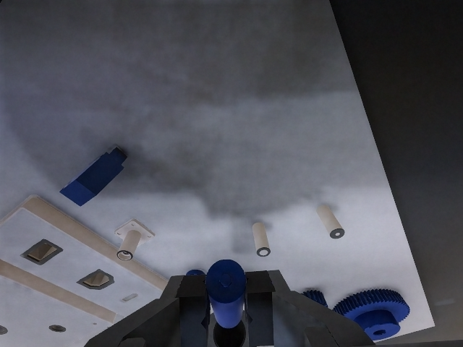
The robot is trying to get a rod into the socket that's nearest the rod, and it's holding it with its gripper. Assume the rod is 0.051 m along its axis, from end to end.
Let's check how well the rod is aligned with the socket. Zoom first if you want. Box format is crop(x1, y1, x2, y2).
crop(150, 187, 310, 347)
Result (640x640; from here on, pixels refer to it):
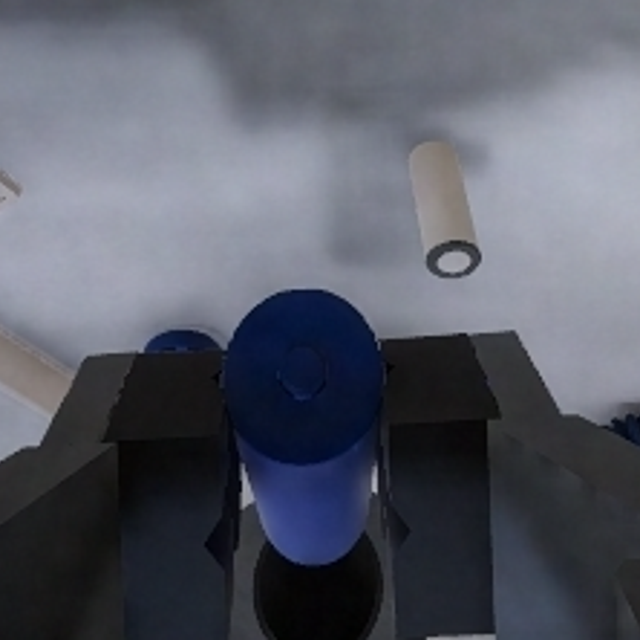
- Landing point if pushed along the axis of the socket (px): [318, 548]
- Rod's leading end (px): [314, 496]

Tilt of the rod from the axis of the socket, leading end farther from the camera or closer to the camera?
Farther

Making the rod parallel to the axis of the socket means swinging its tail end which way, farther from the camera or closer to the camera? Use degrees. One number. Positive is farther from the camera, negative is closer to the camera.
14

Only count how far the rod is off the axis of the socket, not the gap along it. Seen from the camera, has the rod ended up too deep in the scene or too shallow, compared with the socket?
Too deep

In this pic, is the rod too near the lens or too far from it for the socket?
Too far
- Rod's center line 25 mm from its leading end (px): [310, 444]
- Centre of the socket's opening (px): [317, 581]
